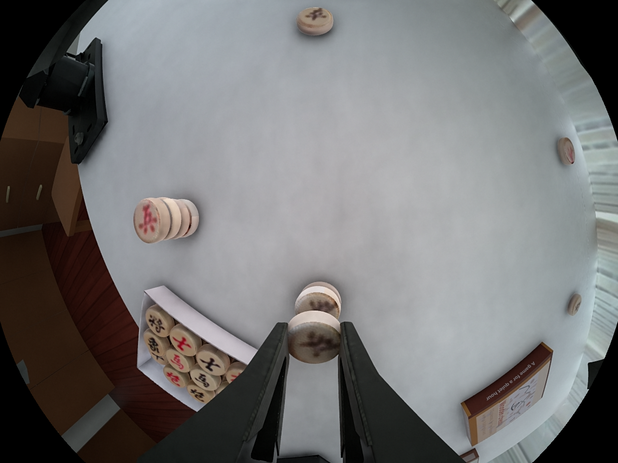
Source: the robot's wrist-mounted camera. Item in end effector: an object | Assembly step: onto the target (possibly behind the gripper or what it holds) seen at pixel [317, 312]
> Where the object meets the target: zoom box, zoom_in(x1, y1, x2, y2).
zoom_in(270, 260, 380, 370)
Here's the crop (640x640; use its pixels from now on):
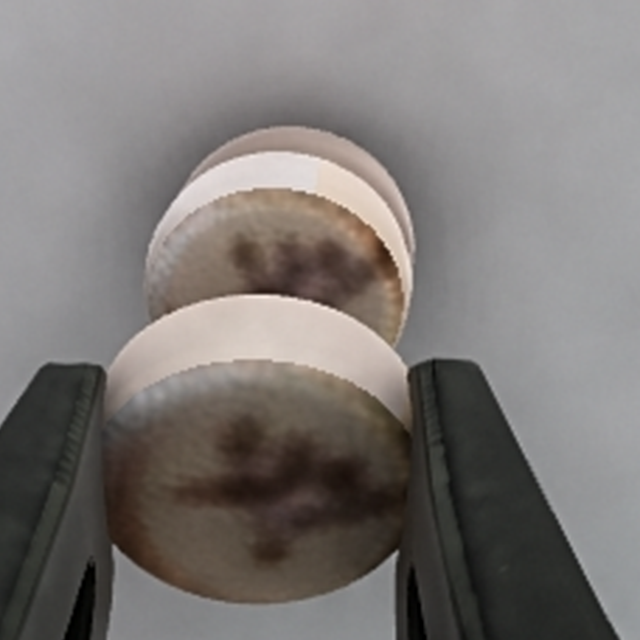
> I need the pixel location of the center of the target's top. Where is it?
(274, 306)
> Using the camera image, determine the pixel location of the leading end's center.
(258, 418)
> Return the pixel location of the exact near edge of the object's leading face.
(279, 286)
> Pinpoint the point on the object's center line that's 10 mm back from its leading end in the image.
(255, 496)
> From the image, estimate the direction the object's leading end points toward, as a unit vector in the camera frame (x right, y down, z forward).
[0.05, -0.20, 0.98]
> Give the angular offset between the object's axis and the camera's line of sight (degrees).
37 degrees
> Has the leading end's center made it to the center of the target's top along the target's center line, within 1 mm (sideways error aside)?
no
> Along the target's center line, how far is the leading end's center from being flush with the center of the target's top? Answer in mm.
22.7 mm
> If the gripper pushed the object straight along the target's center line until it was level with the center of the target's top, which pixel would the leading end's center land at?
(278, 291)
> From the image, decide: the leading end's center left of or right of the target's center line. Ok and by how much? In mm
right, 0.1 mm
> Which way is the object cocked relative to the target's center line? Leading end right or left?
left
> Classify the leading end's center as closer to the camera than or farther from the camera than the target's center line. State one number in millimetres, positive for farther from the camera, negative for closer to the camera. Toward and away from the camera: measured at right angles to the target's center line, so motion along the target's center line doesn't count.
-1.7
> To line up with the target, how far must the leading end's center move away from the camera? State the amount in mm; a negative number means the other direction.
1.7
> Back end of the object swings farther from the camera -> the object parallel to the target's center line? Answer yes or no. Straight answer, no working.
no
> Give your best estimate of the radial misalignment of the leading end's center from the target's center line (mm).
1.7 mm
